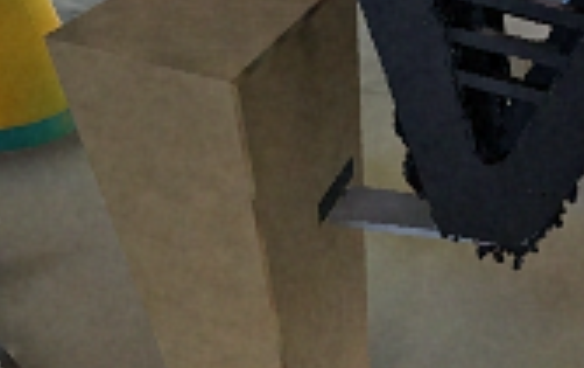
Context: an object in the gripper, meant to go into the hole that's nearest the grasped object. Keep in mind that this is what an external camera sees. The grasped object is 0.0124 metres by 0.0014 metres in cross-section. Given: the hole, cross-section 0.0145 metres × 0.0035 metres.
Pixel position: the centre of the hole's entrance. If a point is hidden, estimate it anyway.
[336, 189]

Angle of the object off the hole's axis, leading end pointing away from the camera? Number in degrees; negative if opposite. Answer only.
3

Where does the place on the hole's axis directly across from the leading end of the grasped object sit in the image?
[349, 192]

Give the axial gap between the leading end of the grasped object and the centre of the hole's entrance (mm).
2.4 mm

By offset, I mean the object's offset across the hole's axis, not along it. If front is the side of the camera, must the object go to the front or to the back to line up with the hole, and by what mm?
To the back, 4.8 mm.

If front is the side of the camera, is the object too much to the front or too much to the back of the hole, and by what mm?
Too much to the front, 4.8 mm.

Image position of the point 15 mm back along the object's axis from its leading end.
[423, 214]

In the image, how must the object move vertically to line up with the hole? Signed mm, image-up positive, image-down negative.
+2.3 mm

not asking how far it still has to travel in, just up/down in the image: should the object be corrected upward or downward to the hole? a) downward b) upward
b

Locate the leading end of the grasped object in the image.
[339, 204]

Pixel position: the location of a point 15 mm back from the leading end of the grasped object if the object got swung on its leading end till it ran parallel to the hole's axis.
[423, 224]

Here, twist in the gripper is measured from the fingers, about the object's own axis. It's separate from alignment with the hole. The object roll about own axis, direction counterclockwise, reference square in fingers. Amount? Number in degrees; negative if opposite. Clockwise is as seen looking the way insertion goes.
2

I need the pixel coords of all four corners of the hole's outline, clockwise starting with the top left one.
[349, 160], [350, 178], [323, 220], [321, 201]

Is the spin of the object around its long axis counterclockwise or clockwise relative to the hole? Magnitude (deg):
clockwise, 4°

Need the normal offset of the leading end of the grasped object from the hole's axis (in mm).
5.4 mm

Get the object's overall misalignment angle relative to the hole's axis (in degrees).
7°
